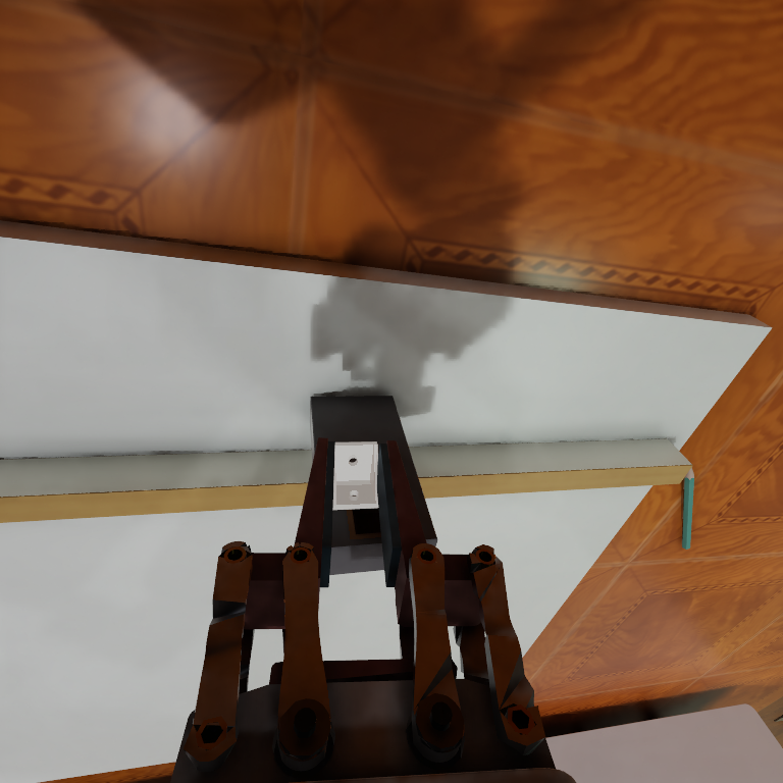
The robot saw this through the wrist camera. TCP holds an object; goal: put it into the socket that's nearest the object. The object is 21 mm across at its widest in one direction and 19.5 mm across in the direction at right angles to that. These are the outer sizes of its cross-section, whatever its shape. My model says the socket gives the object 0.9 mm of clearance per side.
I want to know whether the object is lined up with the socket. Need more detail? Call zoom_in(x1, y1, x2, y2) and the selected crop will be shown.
zoom_in(260, 420, 440, 600)
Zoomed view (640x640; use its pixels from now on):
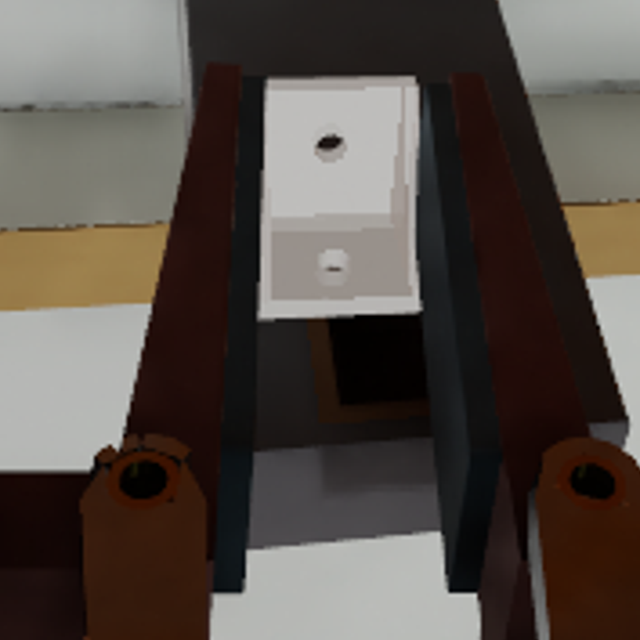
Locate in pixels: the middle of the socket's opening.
(416, 330)
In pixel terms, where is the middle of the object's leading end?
(330, 265)
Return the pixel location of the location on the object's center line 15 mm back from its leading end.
(339, 167)
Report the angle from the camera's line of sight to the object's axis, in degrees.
52°
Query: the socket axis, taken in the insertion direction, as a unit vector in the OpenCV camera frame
[-0.13, 0.81, 0.58]
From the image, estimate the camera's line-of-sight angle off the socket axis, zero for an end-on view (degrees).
40°
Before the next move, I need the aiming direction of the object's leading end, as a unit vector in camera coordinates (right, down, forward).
[-0.11, 0.90, 0.42]
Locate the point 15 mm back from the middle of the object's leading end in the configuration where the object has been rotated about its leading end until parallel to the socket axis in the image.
(340, 182)
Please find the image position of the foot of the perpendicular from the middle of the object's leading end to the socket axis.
(423, 290)
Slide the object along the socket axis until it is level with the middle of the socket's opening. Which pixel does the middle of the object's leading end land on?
(325, 304)
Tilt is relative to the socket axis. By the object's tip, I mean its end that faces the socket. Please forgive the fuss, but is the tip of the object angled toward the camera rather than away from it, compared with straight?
Yes
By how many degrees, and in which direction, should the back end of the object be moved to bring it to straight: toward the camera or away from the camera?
11°, toward the camera
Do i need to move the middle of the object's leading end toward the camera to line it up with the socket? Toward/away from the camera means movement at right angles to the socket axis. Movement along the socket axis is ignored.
yes
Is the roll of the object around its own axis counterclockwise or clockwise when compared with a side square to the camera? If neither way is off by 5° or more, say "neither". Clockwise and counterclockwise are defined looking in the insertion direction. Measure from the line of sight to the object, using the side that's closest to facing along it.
counterclockwise
